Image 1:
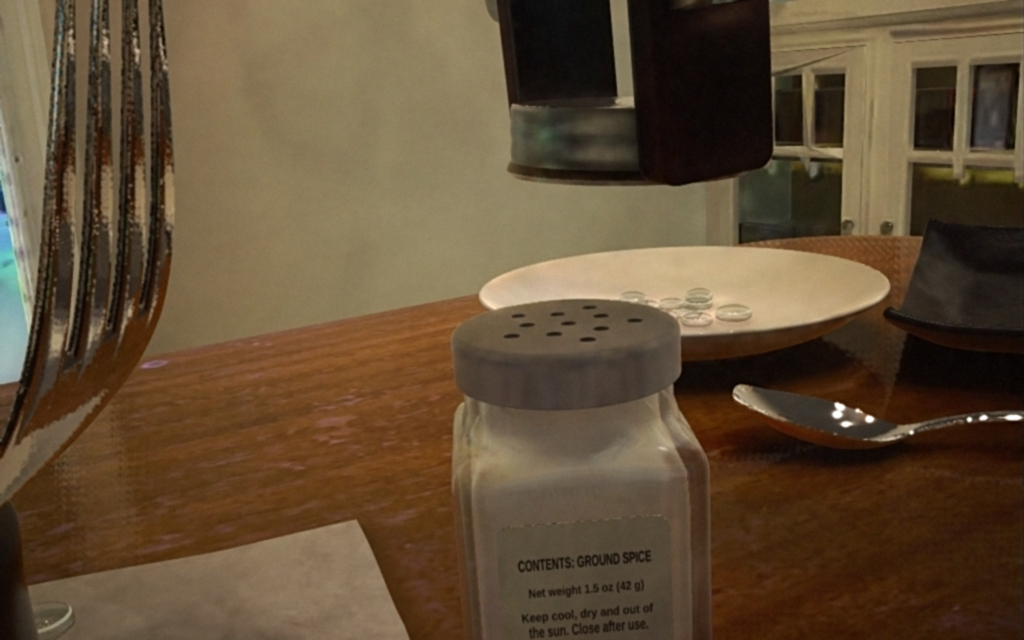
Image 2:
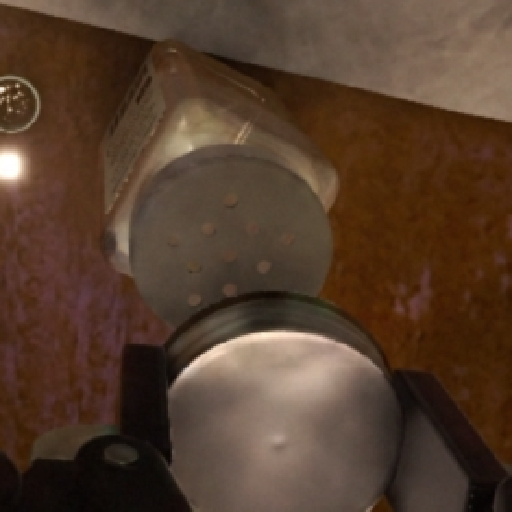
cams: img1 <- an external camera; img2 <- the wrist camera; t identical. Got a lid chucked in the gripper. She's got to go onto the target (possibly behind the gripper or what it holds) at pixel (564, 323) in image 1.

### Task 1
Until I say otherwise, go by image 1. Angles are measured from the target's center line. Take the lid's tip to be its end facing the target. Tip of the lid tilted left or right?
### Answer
Left
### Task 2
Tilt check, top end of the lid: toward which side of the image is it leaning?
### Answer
Right
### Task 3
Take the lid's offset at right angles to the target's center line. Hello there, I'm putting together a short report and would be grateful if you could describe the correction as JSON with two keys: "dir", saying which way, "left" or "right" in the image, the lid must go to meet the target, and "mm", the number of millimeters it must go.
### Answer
{"dir": "left", "mm": 12.4}
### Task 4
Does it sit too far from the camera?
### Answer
Yes.
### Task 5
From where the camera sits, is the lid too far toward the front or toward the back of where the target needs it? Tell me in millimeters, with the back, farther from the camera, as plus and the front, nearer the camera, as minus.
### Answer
+13.2 mm
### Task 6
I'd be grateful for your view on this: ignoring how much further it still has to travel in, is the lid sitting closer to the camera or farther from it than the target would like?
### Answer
farther
